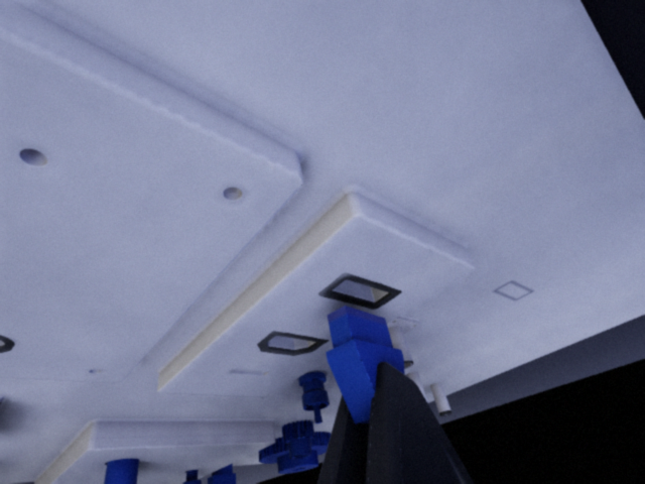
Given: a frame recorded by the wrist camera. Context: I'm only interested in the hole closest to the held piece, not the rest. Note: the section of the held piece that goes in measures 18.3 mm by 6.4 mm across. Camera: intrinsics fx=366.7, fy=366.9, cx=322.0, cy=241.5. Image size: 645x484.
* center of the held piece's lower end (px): x=357, y=316
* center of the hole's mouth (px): x=361, y=293
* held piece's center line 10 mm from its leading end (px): x=365, y=352
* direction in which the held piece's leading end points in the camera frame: [-0.17, -0.81, 0.56]
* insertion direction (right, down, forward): [-0.17, -0.78, 0.60]
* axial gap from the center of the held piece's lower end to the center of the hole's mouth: 7.7 mm
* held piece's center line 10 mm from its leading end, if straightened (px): x=366, y=351
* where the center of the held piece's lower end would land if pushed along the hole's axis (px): x=351, y=292
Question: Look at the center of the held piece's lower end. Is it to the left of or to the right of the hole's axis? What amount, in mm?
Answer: 2.9 mm left
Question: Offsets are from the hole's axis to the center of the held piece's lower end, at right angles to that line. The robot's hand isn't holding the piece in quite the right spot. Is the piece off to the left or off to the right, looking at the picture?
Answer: It's off to the left.
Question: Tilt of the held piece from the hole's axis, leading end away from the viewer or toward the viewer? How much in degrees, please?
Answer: 3.3° toward
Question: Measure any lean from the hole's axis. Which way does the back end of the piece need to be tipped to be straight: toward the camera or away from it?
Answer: The back end needs to be tipped toward the camera.
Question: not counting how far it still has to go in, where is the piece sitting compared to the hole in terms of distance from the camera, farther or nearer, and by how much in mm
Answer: nearer, 1.8 mm
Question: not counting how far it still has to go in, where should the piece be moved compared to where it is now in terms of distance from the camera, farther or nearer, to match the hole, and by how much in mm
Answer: farther, 1.8 mm
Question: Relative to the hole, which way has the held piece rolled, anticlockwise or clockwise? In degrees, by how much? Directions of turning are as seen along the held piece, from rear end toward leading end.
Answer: 6.7° clockwise
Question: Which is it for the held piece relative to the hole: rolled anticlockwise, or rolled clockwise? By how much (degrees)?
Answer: 6.7° clockwise
